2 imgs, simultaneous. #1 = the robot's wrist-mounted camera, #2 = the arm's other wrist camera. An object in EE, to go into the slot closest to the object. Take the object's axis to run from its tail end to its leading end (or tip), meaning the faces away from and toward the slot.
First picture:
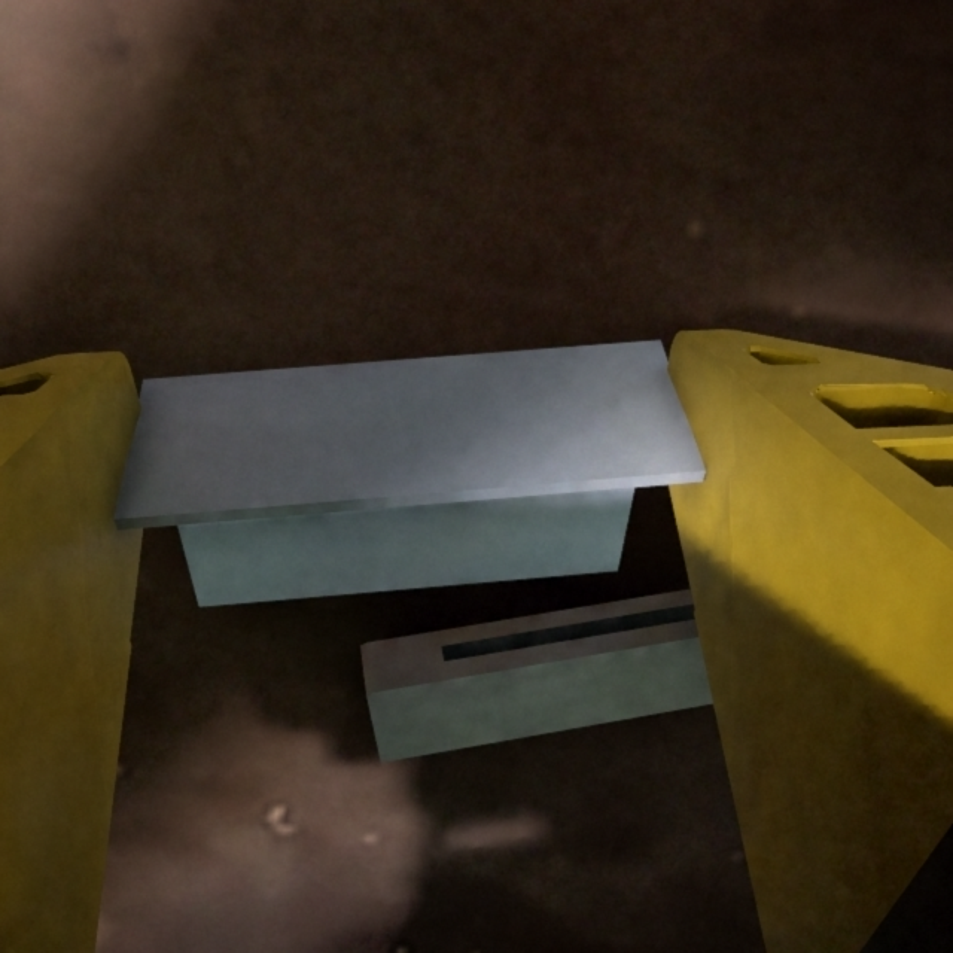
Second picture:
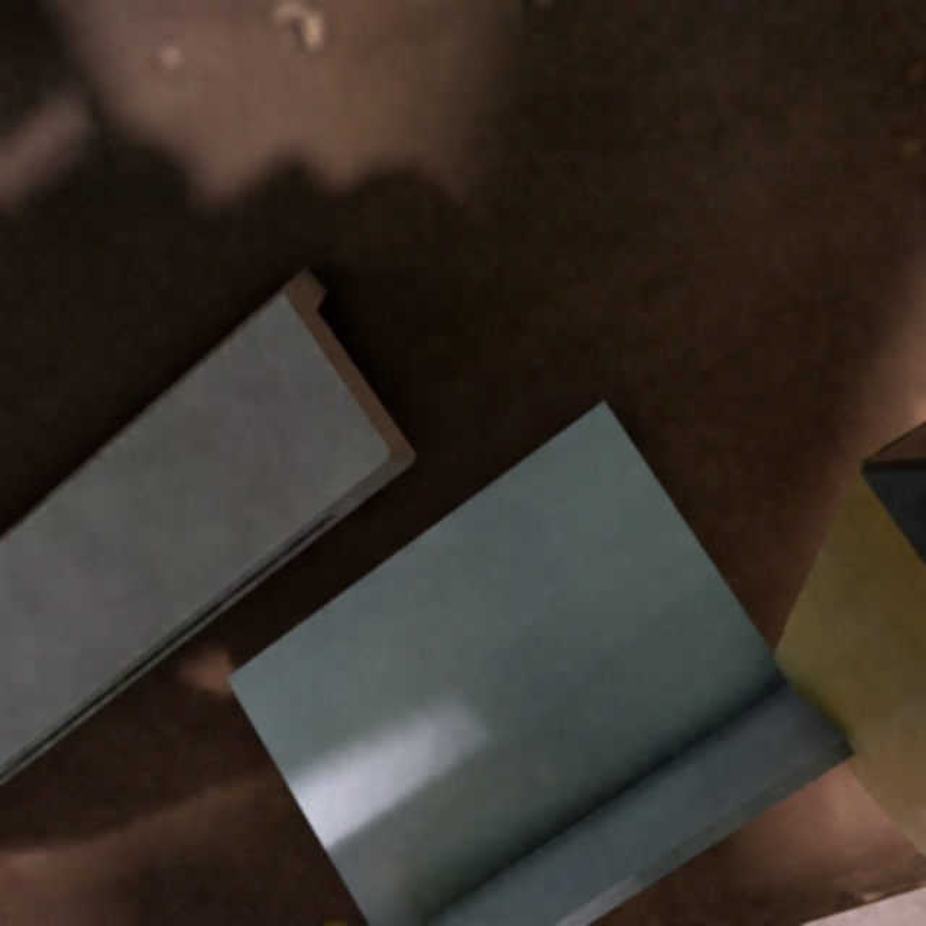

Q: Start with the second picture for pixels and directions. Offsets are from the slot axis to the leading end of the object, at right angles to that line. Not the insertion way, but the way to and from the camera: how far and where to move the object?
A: 8.5 mm farther from the camera

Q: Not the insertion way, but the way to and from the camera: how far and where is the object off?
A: 8.5 mm too close to the camera

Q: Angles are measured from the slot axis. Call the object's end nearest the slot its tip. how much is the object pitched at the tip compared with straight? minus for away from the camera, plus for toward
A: +5°

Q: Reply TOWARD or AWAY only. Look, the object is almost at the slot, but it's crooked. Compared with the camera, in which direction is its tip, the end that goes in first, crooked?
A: TOWARD

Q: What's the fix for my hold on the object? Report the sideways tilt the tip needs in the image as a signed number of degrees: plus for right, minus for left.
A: 2°

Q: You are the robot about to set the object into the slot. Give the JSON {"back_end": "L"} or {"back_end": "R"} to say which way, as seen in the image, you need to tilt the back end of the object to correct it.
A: {"back_end": "L"}

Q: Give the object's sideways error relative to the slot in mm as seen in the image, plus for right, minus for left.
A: +31.3 mm
